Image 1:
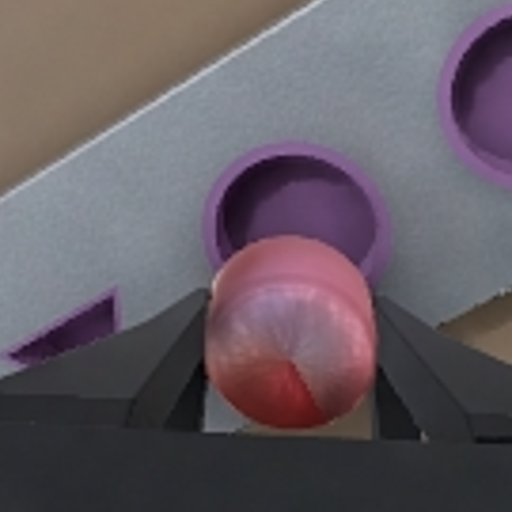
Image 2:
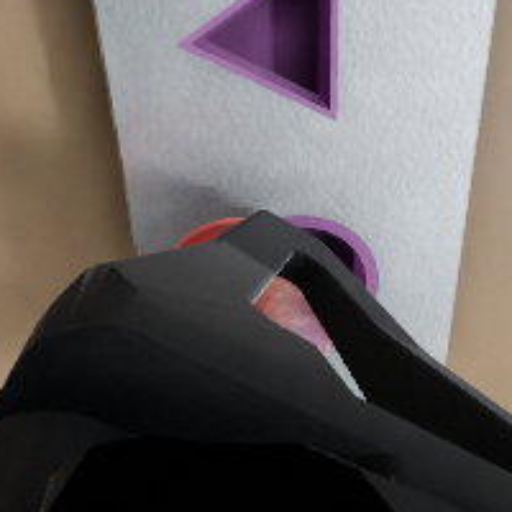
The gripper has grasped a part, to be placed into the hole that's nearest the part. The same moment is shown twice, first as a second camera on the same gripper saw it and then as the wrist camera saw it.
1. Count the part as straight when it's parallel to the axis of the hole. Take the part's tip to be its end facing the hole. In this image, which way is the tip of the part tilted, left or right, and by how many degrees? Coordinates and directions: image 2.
Right, 5 degrees

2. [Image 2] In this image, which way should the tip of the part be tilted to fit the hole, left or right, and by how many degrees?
Left, 5 degrees

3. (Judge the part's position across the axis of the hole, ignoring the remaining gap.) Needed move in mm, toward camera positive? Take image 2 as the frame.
-9.4 mm

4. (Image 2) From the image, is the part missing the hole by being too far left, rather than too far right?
Yes

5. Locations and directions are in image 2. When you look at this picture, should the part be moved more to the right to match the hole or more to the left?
right

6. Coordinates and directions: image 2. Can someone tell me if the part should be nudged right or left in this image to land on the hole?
It should be nudged right.
